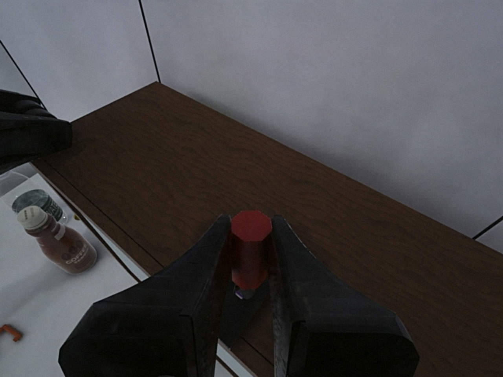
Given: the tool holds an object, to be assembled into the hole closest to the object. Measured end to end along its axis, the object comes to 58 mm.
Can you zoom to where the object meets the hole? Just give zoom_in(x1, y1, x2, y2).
zoom_in(200, 250, 300, 350)
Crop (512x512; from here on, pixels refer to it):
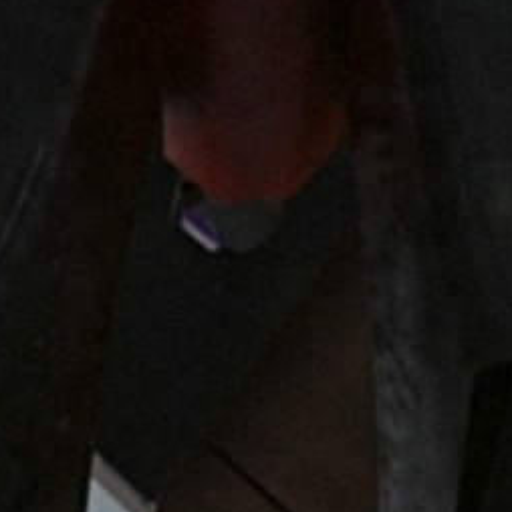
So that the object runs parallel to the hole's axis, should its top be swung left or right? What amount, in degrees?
Left, 0.9 degrees
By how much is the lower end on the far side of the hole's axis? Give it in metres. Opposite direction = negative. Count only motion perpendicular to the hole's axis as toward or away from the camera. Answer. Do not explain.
-0.0048
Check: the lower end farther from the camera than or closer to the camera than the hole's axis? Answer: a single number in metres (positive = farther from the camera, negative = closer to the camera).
-0.0048
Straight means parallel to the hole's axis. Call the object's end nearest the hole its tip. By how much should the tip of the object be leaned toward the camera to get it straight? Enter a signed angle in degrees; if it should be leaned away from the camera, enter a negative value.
-9.4°
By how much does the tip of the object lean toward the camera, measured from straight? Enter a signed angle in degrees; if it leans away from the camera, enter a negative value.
9.4°
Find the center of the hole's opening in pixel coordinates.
[219, 198]
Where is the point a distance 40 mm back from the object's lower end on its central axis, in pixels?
[255, 8]
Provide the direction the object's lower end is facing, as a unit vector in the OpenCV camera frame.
[-0.04, 0.75, 0.66]
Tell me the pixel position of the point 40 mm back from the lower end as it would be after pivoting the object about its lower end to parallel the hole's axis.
[247, 79]
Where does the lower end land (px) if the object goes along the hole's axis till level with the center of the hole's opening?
[241, 244]
